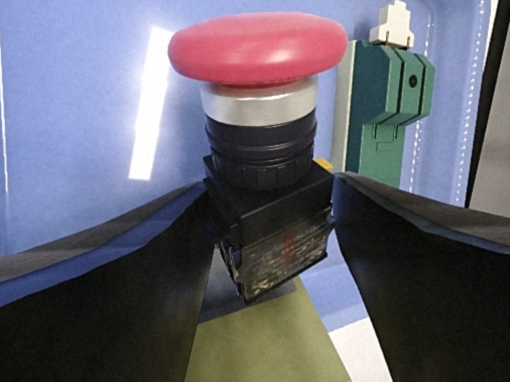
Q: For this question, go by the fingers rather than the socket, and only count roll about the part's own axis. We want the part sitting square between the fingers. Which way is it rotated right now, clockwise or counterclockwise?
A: Right now it's rotated counterclockwise, by 29°.

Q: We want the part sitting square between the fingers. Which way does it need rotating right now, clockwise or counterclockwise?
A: It needs rotating clockwise, by 29°.

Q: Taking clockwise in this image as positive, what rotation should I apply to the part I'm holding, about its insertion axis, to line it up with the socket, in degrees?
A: +7°

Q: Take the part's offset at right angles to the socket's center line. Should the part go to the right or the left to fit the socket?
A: It should go to the left.

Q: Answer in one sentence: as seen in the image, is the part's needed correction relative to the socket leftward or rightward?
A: Its needed correction is leftward.

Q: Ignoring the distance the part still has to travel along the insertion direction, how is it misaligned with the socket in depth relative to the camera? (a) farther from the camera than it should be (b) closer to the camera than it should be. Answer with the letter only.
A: b

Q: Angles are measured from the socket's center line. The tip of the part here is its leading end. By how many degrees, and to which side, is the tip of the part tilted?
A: 16° to the right

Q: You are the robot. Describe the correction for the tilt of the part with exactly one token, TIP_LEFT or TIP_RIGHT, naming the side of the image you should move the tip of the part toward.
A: TIP_LEFT
